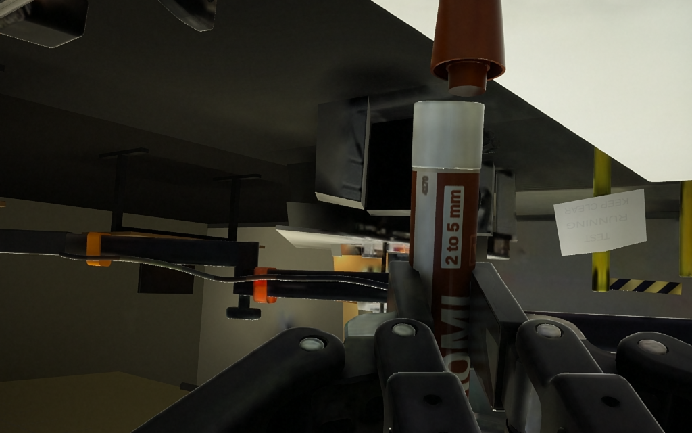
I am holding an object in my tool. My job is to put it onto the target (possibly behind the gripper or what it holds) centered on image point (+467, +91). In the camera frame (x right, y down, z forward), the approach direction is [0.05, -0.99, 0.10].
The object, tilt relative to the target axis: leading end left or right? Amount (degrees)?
1° right
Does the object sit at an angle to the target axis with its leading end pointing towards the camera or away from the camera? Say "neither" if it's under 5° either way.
Towards
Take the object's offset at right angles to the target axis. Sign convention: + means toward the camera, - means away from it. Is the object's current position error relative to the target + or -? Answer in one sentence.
The error is -.
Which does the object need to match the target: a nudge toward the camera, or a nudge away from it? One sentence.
It needs a nudge toward the camera.
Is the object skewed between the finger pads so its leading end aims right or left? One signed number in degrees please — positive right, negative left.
0
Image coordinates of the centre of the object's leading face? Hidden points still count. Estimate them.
(448, 103)
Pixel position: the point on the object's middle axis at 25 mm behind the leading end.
(444, 200)
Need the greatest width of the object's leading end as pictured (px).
70
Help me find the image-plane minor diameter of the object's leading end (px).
5
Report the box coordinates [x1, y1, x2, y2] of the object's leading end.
[413, 100, 484, 105]
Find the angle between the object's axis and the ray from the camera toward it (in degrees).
86
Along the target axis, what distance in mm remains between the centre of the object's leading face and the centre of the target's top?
2.1 mm
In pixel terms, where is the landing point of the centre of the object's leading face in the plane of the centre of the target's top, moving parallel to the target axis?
(449, 95)
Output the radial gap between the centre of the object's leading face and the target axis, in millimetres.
5.7
